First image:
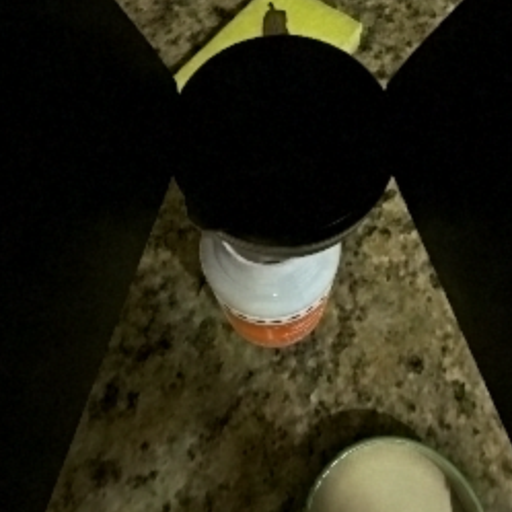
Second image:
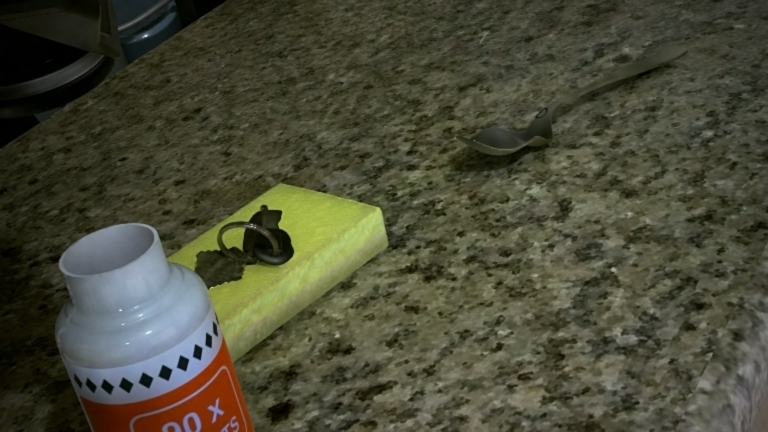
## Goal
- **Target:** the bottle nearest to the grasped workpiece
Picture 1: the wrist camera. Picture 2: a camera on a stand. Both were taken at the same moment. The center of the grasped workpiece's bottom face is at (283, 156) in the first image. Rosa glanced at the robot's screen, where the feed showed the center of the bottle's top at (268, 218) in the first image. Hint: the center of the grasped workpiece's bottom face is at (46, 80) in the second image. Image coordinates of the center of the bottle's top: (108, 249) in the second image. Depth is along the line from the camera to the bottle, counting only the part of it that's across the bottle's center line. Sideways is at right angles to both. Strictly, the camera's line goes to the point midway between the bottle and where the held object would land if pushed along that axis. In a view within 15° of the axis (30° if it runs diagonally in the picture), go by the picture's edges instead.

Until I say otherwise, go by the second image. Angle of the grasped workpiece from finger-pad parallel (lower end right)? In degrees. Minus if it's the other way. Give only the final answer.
1
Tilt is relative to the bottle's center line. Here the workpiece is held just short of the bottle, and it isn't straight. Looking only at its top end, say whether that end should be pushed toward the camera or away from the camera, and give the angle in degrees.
Away from the camera, 6°
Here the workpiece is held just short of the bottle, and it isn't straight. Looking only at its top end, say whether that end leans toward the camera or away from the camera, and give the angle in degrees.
Toward the camera, 6°
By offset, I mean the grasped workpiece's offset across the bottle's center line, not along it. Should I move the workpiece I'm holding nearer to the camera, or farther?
I should move it farther.
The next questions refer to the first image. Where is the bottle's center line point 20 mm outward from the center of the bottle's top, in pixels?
(266, 192)
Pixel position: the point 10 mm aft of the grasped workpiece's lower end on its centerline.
(283, 136)
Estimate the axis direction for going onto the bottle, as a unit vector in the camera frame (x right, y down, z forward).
[-0.04, 0.50, 0.87]
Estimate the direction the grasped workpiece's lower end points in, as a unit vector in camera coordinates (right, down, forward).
[-0.05, 0.40, 0.92]
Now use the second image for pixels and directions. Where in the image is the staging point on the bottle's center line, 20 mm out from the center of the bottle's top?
(87, 193)
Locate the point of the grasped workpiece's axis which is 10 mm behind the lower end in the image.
(32, 48)
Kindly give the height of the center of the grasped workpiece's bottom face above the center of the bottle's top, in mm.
61.4 mm
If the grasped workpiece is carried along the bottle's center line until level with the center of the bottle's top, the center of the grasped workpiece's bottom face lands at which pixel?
(114, 265)
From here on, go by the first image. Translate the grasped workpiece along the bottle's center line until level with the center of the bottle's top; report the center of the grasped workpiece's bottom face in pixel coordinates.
(284, 250)
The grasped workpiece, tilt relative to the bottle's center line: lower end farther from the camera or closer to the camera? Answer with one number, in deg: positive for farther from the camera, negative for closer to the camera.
6
